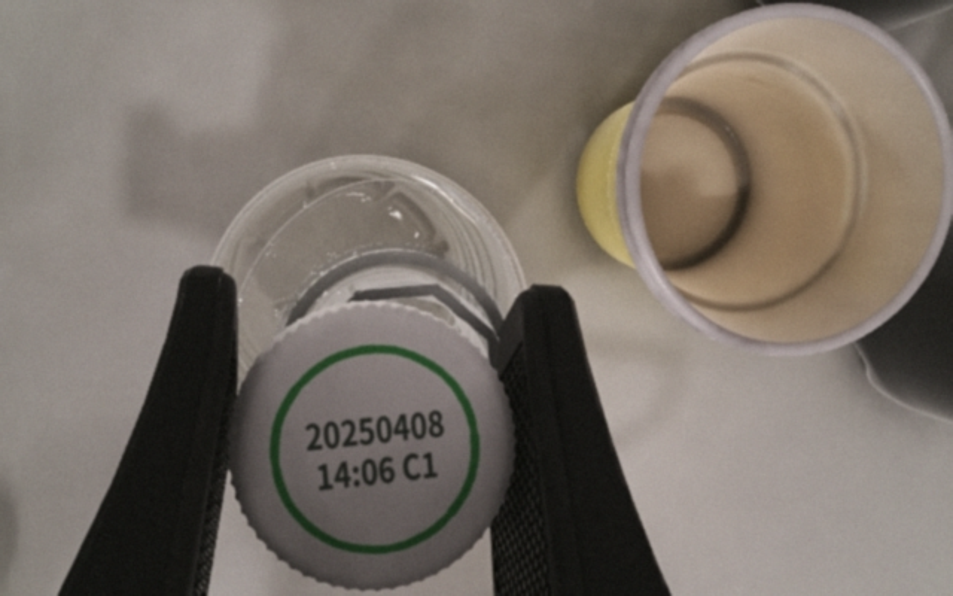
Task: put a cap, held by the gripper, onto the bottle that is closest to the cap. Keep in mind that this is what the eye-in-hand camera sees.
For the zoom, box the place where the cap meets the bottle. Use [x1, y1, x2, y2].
[100, 16, 680, 596]
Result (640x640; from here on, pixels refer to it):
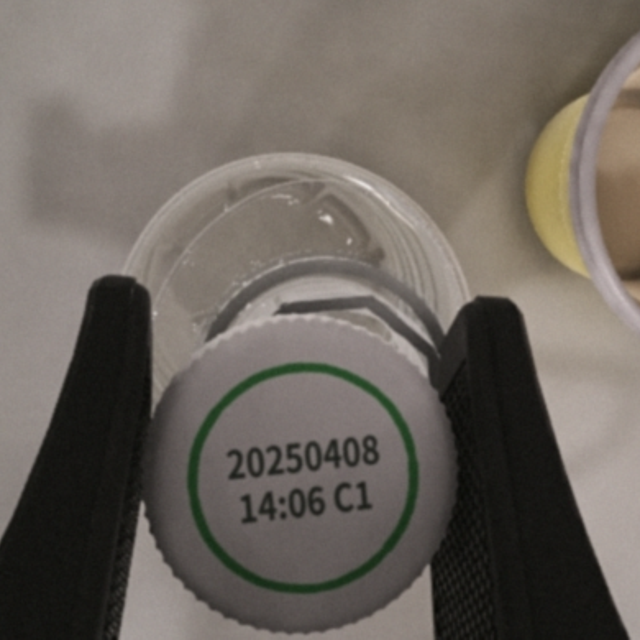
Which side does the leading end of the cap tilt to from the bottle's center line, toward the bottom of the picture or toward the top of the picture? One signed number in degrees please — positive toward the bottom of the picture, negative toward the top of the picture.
4.9
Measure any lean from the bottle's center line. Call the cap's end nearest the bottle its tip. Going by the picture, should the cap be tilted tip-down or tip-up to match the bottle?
tip-up
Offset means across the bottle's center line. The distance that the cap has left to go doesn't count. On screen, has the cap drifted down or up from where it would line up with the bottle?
Down
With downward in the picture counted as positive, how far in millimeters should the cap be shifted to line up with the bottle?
-5.0 mm
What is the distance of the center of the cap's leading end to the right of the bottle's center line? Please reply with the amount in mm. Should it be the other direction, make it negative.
-5.0
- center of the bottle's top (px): (337, 407)
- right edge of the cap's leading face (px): (437, 453)
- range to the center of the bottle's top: 13.5 cm
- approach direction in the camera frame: [-0.17, -0.09, 0.98]
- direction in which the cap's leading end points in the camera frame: [-0.17, -0.01, 0.99]
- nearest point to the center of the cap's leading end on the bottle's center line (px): (340, 412)
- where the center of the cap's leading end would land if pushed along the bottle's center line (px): (292, 453)
